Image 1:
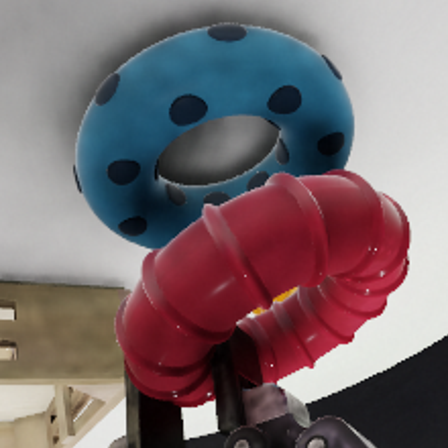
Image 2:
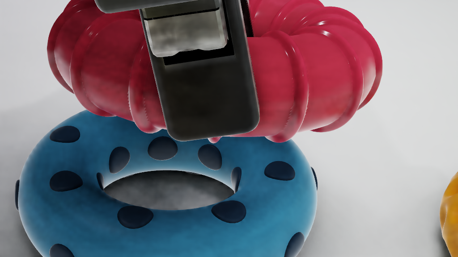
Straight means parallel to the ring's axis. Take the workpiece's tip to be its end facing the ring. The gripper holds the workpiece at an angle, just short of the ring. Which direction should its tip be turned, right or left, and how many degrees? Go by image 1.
Right, 11 degrees
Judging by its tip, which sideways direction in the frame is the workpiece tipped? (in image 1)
Left
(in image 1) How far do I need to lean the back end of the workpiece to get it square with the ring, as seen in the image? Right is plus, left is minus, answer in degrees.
-11°
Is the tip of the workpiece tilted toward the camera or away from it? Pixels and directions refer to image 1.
away
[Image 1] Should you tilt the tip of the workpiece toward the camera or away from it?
toward
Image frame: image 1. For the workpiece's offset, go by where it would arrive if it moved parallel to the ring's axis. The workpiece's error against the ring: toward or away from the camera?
Away
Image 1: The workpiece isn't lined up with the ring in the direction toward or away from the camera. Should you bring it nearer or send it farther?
Nearer
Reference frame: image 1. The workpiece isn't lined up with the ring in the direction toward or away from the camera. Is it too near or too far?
Too far
